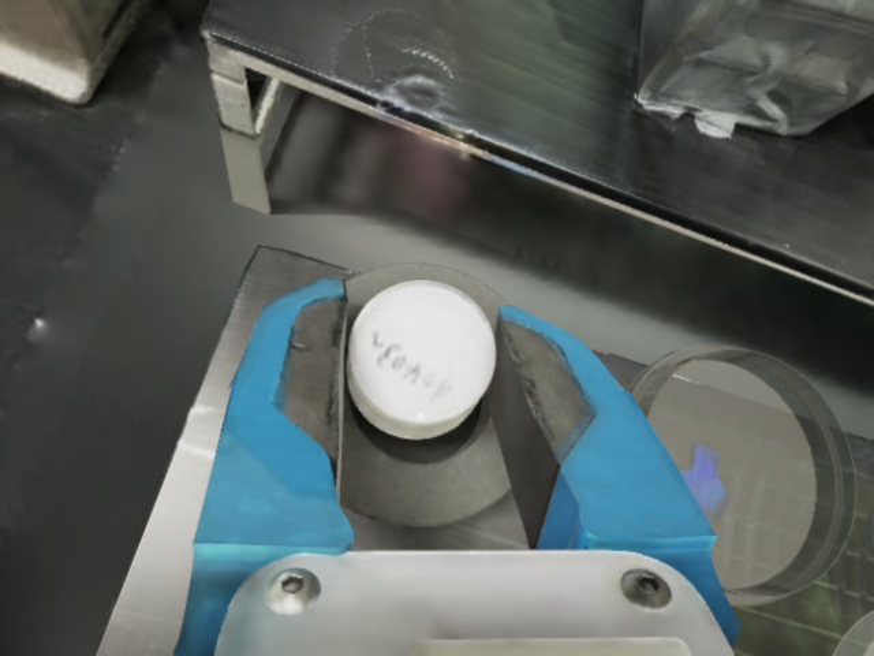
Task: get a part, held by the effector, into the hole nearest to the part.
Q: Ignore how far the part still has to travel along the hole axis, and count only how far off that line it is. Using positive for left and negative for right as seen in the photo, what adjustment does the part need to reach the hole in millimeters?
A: -3.8 mm

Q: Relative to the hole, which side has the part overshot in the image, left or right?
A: Left

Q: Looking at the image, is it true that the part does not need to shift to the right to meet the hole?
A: No

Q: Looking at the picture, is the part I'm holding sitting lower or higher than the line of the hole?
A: higher

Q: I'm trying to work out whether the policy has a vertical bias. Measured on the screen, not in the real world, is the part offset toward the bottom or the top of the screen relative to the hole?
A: Top

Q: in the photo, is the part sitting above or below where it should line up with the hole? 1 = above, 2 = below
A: 1

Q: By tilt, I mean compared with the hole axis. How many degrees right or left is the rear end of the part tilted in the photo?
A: 7° left.

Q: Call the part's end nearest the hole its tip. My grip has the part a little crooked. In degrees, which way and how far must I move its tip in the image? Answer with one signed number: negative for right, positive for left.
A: 7°

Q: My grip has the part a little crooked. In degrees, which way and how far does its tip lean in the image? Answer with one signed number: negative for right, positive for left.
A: -7°
